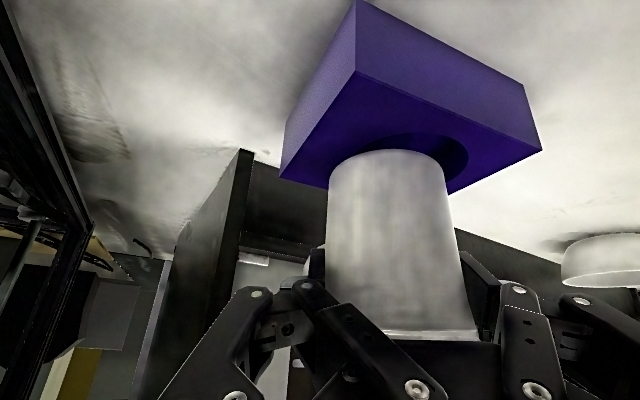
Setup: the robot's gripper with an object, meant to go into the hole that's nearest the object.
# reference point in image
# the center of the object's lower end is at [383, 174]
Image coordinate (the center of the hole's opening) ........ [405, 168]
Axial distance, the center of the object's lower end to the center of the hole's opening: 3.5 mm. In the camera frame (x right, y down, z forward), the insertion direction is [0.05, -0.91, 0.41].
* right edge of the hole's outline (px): [467, 163]
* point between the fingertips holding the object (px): [384, 261]
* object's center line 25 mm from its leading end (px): [386, 215]
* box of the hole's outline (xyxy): [347, 132, 468, 193]
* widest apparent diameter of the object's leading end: 106 px
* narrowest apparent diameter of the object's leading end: 48 px
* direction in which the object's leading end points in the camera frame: [0.03, -0.92, 0.38]
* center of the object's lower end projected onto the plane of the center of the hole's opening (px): [383, 169]
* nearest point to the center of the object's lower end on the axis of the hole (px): [405, 173]
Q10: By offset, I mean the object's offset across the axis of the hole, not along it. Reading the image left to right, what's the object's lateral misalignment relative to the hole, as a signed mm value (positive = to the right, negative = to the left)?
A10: -12.2 mm
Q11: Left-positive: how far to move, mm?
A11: -12.2 mm
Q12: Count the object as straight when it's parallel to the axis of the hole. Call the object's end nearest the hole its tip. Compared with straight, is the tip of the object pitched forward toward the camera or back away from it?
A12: The tip is pitched forward toward the camera.
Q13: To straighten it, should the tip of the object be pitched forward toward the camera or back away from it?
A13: The tip should be pitched back away from the camera.
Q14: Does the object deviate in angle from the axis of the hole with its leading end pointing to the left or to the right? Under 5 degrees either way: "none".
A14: none
